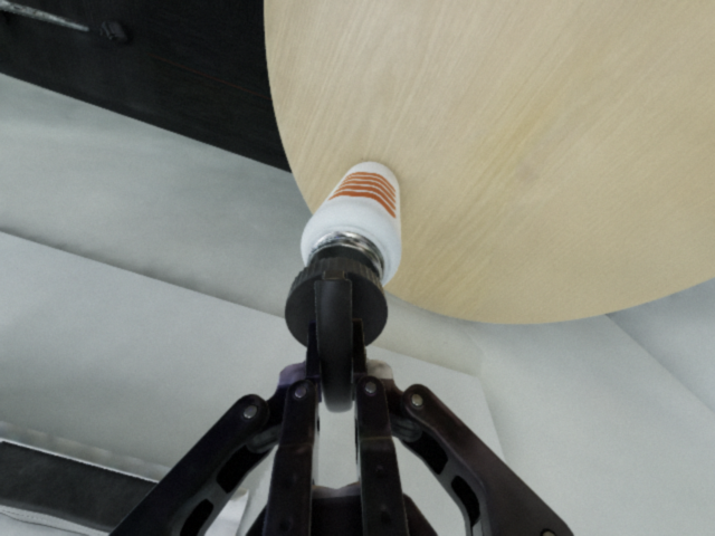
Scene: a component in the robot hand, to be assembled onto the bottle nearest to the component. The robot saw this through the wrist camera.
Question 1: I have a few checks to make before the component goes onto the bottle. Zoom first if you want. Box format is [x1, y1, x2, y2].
[240, 220, 460, 440]
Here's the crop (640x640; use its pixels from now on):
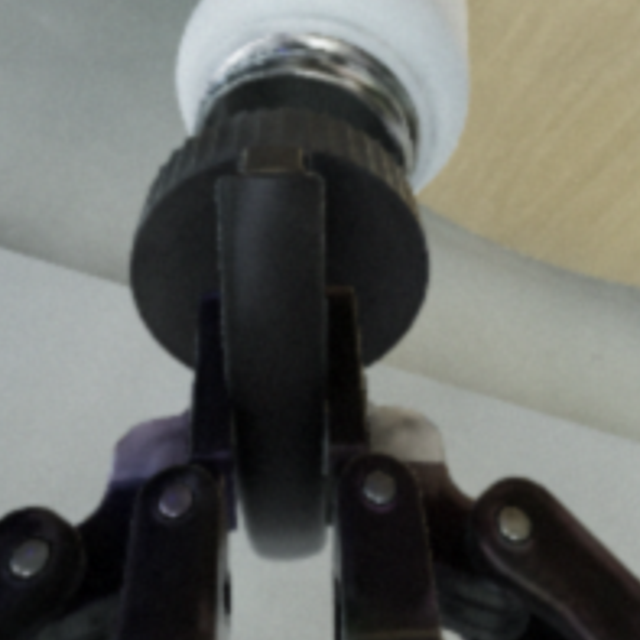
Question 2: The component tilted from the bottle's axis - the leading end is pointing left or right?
left
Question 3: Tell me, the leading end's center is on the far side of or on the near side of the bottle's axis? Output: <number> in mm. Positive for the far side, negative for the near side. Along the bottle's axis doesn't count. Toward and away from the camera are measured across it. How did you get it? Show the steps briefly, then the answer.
Leading end at (282, 231), bottle at (297, 166)
Gap along the axis ≈ 16.2 mm
Pushed straight on, it lands at (294, 192)
Its miss has a component of 26.0 px to the far side
Scale that way ≈ 2.95 px/mm
Offset = 26.0 / 2.95 = 8.8 mm
=> +8.8
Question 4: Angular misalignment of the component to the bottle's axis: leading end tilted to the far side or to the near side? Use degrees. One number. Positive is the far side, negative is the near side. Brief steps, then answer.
Leading end at (282, 231)
50 mm back along its center line: (281, 379)
If it were straight, that would be at (229, 400)
The difference has a component of 28.7 px to the near side
At about 3.26 px/mm, that's 28.7 / 3.26 = 8.8 mm
Its tail end leans asin(8.8 / 50) = 10° that way, so its leading end points to the far side
=> +10
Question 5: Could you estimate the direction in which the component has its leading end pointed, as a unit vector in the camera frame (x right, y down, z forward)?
[-0.07, -0.44, 0.90]
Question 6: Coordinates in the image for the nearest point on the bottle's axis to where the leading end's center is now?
(285, 204)
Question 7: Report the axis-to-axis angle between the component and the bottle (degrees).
14
